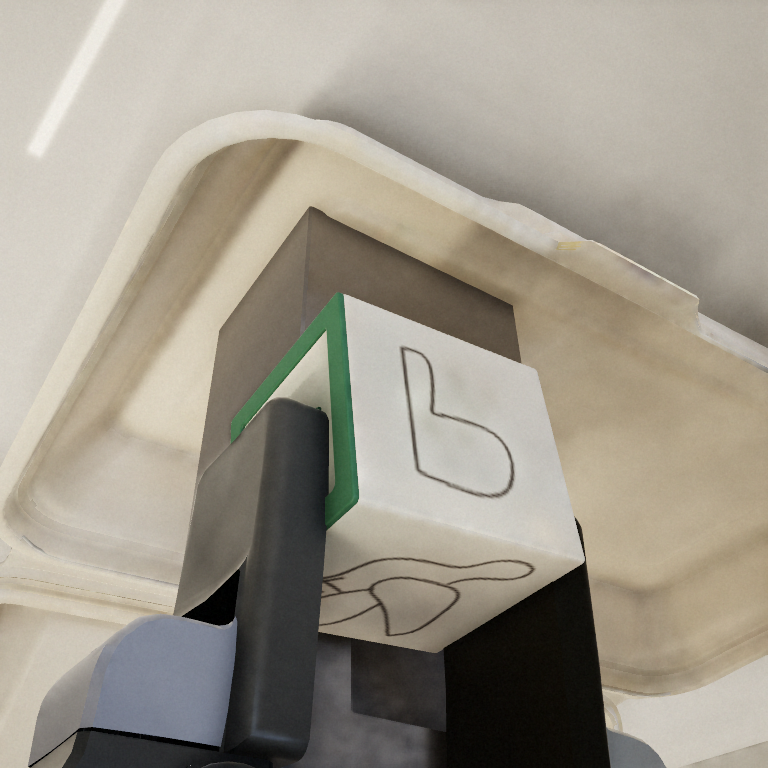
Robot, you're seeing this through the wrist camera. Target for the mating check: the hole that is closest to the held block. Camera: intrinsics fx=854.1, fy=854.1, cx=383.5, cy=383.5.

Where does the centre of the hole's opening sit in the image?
(445, 627)

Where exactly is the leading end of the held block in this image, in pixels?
(332, 536)

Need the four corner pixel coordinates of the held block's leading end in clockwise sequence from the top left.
(230, 420), (416, 475), (437, 655), (220, 616)

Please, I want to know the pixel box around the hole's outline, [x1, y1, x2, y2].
[348, 507, 544, 753]

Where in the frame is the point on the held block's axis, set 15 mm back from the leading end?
(391, 483)

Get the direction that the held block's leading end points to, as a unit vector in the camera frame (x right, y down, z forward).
[-0.54, 0.56, 0.63]

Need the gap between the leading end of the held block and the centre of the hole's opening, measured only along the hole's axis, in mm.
3.5

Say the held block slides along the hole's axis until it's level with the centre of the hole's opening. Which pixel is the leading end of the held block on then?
(319, 546)

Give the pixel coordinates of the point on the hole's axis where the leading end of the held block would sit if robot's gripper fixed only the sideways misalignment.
(460, 618)

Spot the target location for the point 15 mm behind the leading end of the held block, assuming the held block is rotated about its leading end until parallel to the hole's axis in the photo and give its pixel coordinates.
(392, 485)

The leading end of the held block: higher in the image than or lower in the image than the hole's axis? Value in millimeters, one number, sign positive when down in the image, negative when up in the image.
-19.6

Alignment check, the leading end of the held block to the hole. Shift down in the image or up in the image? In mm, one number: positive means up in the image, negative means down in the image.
-19.6

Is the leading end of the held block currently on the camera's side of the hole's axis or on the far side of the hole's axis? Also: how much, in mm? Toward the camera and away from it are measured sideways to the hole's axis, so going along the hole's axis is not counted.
11.3 mm to the camera's side

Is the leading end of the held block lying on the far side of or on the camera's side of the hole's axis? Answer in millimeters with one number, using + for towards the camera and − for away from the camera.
+11.3

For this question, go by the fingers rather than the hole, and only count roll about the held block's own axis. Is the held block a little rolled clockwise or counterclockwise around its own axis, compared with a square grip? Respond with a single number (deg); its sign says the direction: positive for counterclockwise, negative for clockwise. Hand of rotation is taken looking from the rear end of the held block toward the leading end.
+4

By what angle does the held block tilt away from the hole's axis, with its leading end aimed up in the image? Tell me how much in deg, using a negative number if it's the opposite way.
-1

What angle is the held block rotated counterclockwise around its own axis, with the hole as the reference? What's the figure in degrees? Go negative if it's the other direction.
+3
